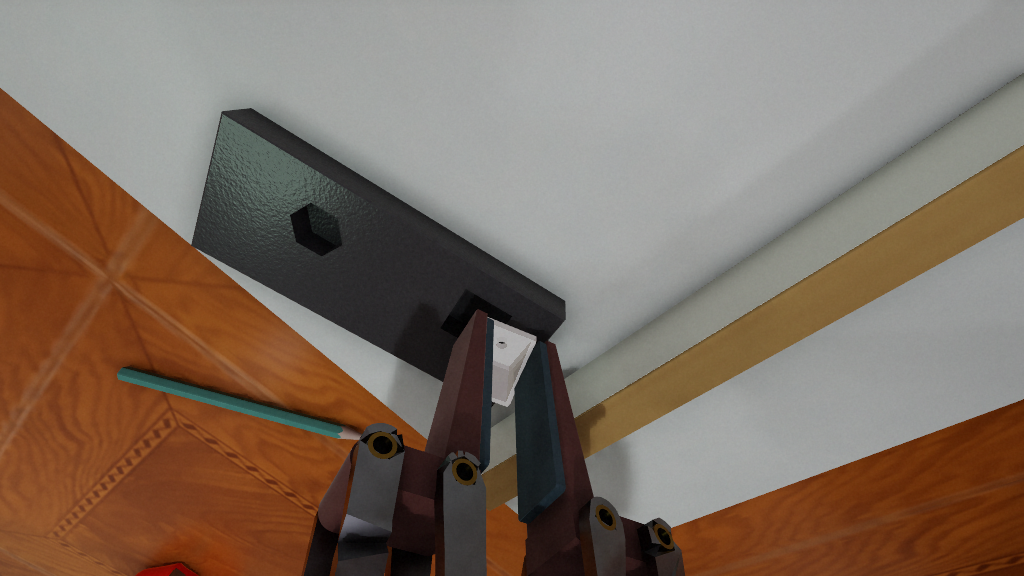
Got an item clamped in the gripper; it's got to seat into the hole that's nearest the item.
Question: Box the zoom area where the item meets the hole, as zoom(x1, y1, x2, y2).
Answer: zoom(390, 200, 610, 420)
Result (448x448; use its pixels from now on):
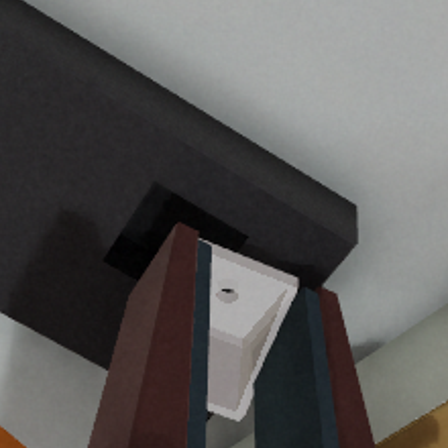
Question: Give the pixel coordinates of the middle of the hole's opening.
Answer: (174, 249)
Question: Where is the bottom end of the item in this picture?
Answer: (224, 291)
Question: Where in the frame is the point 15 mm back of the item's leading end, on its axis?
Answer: (216, 354)
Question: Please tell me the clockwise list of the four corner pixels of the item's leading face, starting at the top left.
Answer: (199, 238), (298, 278), (246, 338), (153, 304)
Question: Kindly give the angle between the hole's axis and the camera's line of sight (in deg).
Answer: 34°
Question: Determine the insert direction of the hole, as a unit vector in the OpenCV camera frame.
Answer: [0.11, -0.46, 0.88]
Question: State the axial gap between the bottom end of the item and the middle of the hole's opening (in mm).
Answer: 7.1 mm
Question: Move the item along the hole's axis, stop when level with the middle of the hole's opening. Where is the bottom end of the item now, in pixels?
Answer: (228, 271)
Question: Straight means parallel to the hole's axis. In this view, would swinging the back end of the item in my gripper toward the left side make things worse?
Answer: No
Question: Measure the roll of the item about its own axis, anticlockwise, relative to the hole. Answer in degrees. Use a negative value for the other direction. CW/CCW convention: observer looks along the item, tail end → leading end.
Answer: 4
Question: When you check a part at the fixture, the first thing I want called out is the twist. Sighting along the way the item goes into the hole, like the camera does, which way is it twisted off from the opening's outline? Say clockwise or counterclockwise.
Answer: counterclockwise
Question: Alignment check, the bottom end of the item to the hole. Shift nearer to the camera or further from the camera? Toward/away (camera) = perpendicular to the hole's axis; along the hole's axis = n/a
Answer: Nearer
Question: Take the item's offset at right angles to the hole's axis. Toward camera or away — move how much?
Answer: 1.6 mm toward the camera.
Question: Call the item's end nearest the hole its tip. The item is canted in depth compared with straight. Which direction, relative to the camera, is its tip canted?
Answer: Toward the camera
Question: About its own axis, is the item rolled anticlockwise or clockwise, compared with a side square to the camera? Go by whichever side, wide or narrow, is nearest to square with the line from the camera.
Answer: Clockwise
